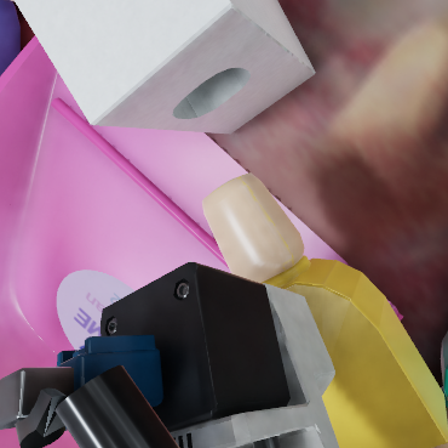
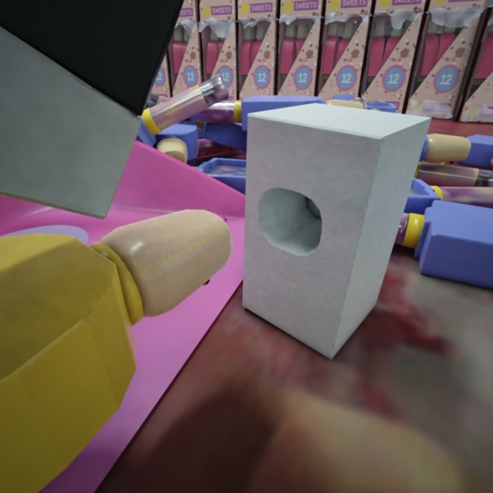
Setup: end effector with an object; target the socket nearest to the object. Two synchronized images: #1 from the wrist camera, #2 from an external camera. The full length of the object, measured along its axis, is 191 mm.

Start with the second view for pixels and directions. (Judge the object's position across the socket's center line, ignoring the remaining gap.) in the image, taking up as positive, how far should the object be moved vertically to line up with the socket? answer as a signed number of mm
-8.3 mm

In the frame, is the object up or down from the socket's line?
It's up from the line in the frame.

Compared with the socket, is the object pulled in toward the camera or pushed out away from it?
Pushed out
